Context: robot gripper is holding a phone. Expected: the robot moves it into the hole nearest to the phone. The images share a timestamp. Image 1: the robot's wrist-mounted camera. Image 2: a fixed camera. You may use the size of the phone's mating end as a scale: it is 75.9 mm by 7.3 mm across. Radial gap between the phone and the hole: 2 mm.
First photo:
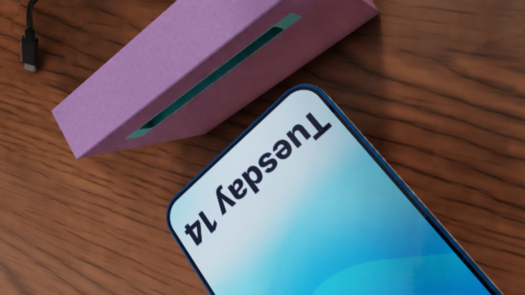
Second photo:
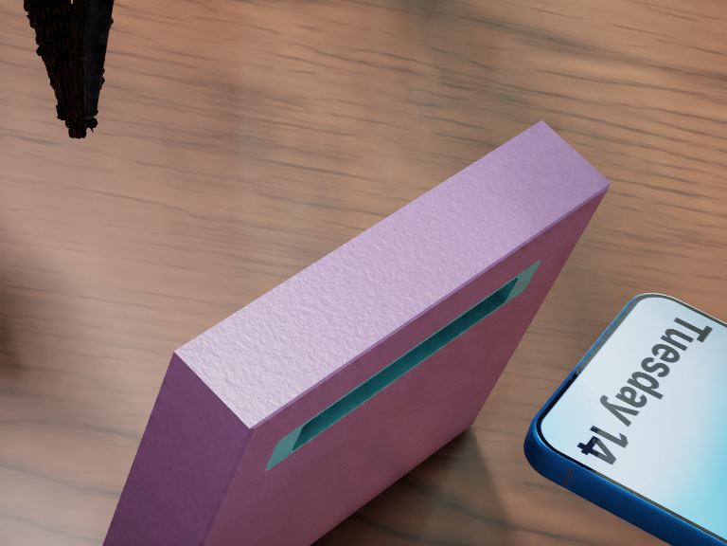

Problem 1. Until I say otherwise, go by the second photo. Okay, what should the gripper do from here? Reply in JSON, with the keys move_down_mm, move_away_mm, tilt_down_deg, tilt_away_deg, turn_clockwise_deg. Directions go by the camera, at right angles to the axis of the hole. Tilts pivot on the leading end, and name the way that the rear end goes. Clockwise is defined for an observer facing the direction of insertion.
{"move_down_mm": 27.3, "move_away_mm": 16.3, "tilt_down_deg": 16, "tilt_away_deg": 0, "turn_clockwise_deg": -9}
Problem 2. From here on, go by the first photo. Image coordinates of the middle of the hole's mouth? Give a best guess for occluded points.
(207, 82)
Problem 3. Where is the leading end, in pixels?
(232, 145)
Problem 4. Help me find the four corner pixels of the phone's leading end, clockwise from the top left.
(164, 203), (295, 80), (302, 85), (175, 203)
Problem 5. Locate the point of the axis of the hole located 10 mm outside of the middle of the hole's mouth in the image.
(218, 101)
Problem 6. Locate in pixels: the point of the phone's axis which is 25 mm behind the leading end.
(272, 199)
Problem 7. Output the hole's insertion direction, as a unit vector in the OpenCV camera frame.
[-0.49, -0.86, 0.10]
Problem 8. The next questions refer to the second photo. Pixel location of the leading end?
(579, 365)
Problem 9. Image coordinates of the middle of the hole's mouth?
(409, 360)
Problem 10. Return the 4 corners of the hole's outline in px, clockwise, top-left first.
(303, 425), (519, 275), (505, 302), (290, 452)
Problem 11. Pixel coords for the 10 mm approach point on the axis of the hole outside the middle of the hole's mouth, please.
(438, 388)
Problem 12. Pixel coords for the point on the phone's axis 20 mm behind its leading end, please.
(656, 404)
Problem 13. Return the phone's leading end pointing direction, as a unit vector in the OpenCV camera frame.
[-0.85, -0.44, 0.27]
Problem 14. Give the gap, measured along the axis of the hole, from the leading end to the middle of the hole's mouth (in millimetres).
34
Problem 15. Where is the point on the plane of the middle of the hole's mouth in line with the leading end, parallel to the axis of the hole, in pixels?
(476, 267)
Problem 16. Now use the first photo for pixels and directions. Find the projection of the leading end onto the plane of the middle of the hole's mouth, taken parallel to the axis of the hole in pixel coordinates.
(187, 66)
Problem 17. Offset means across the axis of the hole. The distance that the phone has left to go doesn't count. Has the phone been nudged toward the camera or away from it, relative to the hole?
Toward it
